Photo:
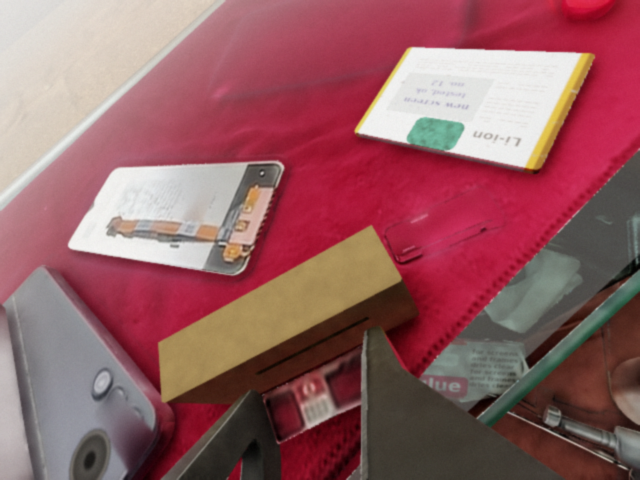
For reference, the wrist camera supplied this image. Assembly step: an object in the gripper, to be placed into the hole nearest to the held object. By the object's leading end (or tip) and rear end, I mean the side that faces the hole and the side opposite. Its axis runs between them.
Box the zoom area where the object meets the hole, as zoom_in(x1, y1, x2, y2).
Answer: zoom_in(150, 220, 380, 450)
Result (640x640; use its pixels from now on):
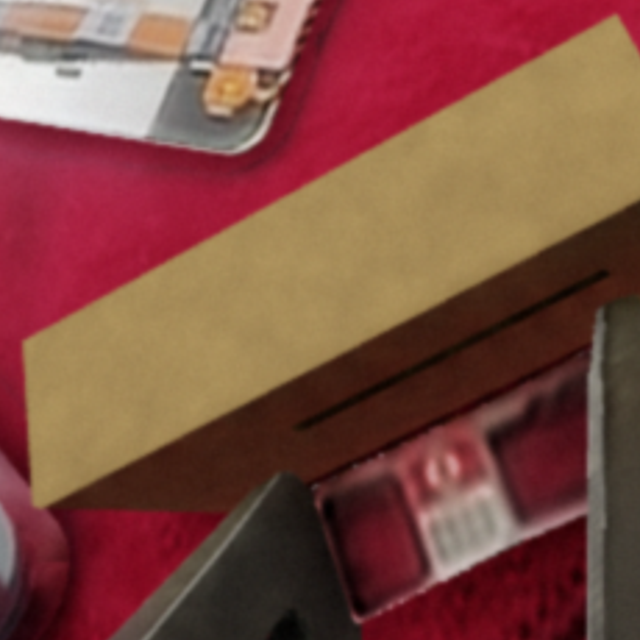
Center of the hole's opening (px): (447, 353)
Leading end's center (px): (468, 405)
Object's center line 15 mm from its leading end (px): (522, 537)
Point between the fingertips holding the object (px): (465, 427)
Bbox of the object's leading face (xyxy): [305, 327, 629, 484]
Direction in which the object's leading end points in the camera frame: [-0.40, -0.83, 0.39]
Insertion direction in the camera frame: [-0.33, -0.76, 0.55]
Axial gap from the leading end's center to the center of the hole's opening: 6.6 mm
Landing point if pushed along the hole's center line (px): (450, 352)
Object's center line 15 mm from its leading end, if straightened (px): (514, 540)
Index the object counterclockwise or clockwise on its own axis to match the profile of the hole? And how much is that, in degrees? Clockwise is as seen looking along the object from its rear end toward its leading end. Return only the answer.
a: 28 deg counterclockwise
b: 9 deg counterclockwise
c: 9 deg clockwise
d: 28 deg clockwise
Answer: b
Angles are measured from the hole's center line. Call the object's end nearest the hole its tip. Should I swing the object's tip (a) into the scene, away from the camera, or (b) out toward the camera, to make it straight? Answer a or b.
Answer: a
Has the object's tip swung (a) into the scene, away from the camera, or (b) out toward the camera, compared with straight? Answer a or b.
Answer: b
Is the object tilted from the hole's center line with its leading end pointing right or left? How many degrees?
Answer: Left, 4 deg
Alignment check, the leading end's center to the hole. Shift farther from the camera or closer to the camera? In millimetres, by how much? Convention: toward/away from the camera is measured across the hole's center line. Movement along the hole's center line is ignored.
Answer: Closer, 0.2 mm
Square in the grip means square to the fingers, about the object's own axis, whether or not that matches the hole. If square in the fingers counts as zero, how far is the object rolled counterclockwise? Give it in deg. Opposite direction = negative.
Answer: -10
